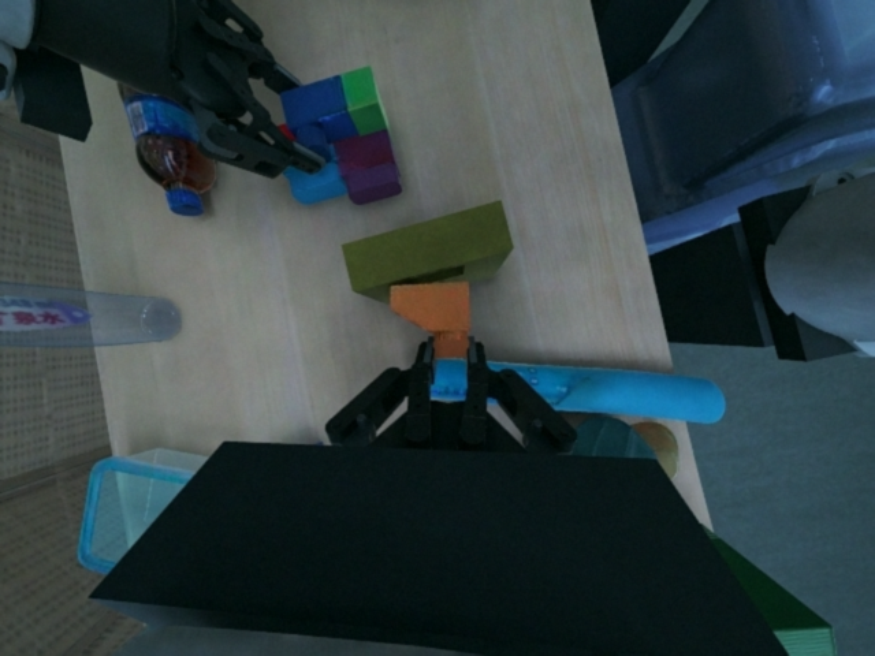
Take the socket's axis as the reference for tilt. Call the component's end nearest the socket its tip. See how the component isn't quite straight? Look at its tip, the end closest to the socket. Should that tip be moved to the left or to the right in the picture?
Left
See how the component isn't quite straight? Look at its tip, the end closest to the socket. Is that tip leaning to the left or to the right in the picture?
Right
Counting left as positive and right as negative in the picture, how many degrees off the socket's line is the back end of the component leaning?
12°
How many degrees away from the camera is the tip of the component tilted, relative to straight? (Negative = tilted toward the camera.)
7°
